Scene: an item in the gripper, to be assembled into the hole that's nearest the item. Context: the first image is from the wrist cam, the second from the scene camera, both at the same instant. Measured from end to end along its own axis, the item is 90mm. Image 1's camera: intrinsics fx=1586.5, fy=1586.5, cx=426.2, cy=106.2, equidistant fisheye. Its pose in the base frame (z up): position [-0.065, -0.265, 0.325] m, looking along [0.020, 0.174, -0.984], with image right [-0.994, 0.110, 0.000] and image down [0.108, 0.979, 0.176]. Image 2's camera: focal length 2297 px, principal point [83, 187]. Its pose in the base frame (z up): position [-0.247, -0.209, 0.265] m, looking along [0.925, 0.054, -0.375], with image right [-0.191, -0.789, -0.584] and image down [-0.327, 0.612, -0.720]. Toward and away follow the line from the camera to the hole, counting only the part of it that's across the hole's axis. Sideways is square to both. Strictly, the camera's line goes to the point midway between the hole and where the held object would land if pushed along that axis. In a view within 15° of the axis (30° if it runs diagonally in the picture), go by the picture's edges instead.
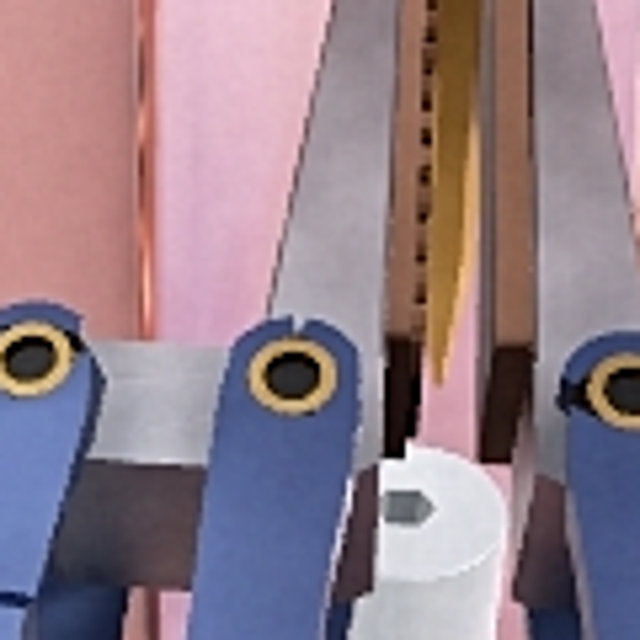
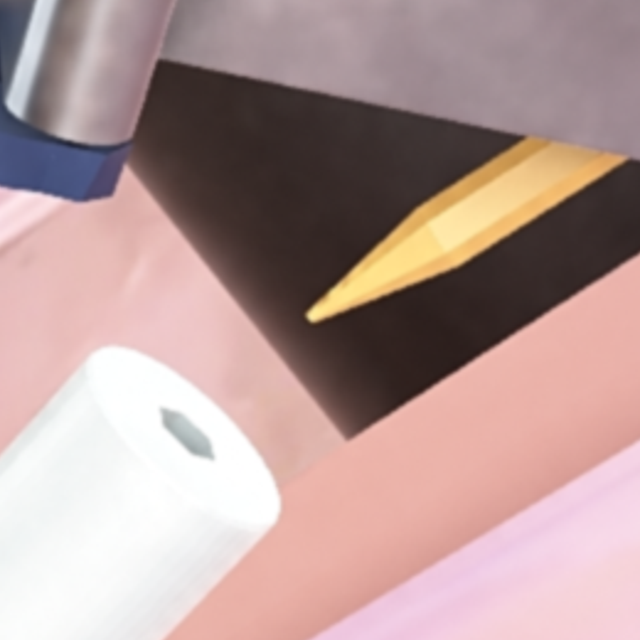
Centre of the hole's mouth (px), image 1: [404, 507]
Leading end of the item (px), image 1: [437, 385]
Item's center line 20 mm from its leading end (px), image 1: [447, 204]
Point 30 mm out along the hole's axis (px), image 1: [418, 283]
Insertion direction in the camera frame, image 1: [-0.06, 0.90, 0.43]
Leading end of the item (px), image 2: [309, 318]
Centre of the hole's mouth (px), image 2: [187, 433]
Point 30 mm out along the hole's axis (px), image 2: [397, 207]
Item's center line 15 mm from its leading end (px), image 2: [447, 230]
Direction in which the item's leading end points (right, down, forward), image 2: [-0.82, 0.54, 0.20]
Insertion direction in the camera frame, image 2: [-0.63, 0.72, 0.30]
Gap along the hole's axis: 17 mm
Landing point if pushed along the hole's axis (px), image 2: [188, 447]
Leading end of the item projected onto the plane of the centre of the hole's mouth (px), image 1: [428, 509]
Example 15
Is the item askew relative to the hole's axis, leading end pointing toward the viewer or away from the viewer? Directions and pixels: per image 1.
Toward
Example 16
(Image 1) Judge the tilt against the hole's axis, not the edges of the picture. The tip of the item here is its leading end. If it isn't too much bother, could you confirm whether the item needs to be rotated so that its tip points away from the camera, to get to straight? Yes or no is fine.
Yes
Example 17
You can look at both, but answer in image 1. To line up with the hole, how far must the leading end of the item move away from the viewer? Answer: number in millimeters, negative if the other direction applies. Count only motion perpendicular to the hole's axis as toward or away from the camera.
0
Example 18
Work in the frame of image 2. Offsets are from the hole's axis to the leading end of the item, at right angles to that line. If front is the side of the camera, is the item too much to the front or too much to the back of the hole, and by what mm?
Too much to the front, 3 mm.
